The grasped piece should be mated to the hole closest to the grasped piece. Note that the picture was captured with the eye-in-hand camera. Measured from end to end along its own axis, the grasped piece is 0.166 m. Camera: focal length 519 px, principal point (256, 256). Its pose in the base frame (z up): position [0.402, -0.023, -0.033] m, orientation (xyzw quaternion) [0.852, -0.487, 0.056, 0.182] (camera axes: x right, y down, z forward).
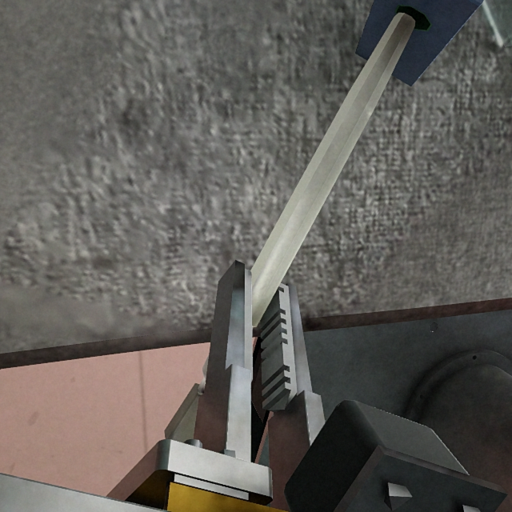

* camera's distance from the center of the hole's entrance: 18.1 cm
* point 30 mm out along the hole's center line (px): (360, 104)
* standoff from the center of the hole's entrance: 0.8 mm
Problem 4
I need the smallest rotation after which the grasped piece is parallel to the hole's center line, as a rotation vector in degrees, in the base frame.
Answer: [0, 4, -5]
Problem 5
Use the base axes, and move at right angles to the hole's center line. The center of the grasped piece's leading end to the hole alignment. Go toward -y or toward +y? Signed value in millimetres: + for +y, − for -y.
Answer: -1.5
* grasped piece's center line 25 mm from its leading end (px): (365, 93)
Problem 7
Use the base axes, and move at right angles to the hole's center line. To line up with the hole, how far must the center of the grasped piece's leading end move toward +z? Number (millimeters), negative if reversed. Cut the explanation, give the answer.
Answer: 0.9
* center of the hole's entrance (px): (413, 18)
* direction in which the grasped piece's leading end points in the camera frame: [0.46, -0.87, -0.18]
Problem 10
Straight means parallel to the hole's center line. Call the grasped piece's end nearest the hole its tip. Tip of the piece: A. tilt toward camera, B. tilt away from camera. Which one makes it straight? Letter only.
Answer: B
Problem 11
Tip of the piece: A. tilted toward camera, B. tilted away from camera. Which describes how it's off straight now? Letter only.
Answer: A
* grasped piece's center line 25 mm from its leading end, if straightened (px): (362, 89)
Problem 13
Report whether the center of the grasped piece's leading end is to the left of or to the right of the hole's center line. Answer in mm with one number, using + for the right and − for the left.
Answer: -1.8
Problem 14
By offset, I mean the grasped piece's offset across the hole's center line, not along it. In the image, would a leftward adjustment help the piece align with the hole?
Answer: No
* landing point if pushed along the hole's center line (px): (407, 15)
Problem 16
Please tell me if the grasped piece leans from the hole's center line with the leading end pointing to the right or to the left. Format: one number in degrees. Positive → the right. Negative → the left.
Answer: -3
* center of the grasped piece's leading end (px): (406, 17)
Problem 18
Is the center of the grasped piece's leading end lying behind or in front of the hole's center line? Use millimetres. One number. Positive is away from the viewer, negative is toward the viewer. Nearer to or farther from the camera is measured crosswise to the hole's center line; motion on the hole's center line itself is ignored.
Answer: 0.2
